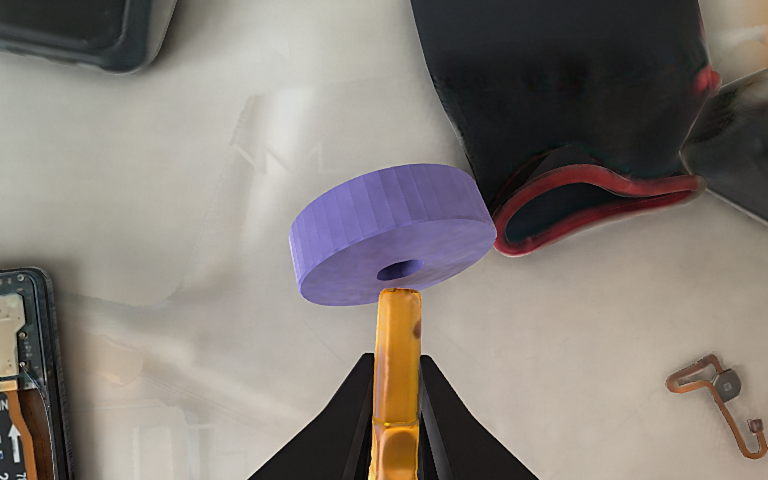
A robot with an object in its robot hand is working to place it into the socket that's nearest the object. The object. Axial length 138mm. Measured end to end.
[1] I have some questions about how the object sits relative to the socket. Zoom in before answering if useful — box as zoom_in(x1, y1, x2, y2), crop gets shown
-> zoom_in(300, 230, 530, 460)
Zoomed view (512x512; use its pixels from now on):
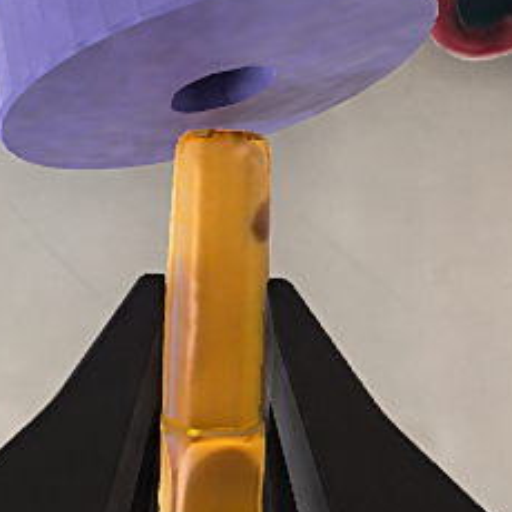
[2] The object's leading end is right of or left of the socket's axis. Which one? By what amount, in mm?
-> 1.3 mm left
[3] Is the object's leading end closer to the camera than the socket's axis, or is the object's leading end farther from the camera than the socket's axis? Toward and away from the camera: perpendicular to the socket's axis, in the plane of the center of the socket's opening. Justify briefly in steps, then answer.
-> Leading end at (224, 129), socket at (222, 90)
Gap along the axis ≈ 2.5 mm
Pushed straight in, it lands at (218, 112)
Its miss has a component of 20.0 px farther from the camera
Scale that way ≈ 2.4 px/mm
Offset = 20.0 / 2.4 = 8.3 mm
=> Farther
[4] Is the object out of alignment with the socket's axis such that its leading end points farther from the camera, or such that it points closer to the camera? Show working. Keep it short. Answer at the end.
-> If it were straight, the object would be seen about 74° from end-on
It's seen about 88° from end-on
Its tail end leans 88 - 74 = 14° farther from the camera, so its leading end points closer to the camera
=> Closer
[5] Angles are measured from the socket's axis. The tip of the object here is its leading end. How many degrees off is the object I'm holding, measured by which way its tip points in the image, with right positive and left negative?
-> 19°
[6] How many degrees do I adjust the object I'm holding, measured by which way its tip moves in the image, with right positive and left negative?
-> -19°
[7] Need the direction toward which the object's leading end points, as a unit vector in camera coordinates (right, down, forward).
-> [0.05, -0.99, 0.16]
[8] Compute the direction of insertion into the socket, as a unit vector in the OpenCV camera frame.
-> [-0.26, -0.88, 0.40]
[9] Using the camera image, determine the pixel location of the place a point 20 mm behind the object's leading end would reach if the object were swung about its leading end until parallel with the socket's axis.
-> (270, 282)
